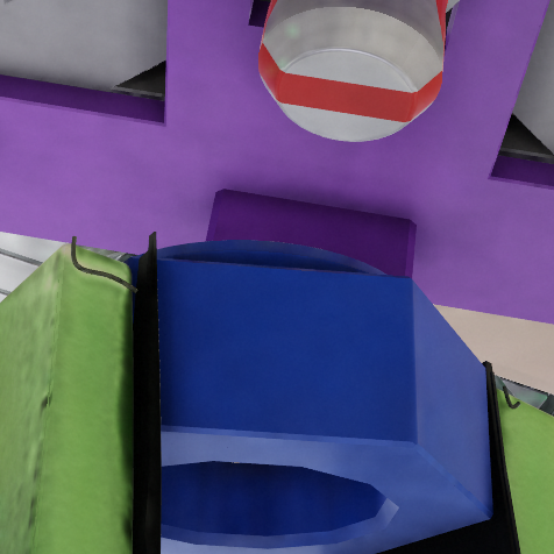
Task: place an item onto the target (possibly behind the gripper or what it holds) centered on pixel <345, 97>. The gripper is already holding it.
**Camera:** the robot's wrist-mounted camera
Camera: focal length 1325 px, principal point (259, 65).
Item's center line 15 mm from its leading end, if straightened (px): (220, 483)
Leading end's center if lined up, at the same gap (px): (322, 263)
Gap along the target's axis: 16.9 mm
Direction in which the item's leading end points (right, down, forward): [0.04, -0.83, 0.56]
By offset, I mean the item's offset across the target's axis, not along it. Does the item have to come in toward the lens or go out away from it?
in
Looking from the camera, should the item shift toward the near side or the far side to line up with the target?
Near side
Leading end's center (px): (251, 309)
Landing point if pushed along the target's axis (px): (280, 148)
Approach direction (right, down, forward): [0.15, -0.74, 0.66]
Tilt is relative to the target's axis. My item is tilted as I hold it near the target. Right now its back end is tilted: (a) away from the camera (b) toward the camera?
a
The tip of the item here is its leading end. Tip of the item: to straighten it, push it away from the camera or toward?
Away
